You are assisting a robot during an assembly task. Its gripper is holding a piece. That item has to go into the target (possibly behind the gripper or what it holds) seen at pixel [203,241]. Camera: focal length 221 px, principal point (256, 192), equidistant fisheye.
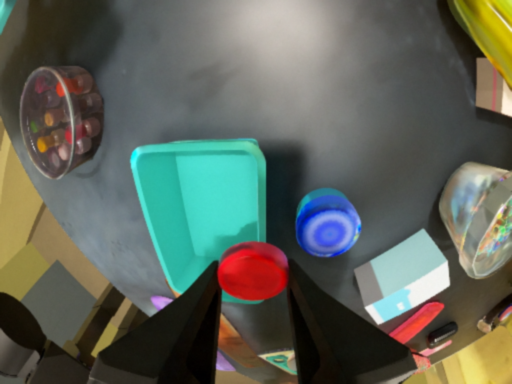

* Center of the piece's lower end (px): (253, 266)
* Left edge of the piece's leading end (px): (219, 259)
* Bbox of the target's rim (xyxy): [133, 149, 260, 301]
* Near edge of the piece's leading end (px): (264, 241)
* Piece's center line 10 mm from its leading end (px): (253, 281)
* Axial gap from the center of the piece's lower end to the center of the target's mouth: 9 mm
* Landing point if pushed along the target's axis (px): (255, 255)
